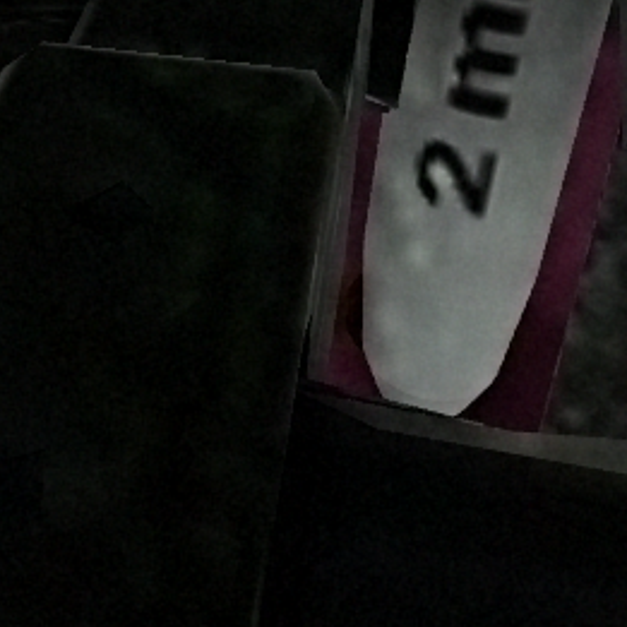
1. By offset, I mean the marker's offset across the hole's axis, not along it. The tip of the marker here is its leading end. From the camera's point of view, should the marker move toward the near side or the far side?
Toward the far side.

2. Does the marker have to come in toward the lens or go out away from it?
out

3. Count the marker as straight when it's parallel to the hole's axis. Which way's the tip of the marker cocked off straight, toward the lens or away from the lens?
Toward

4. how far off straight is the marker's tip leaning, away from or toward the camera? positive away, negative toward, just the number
-2.8°

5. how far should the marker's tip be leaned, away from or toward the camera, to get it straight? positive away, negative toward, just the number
+2.8°
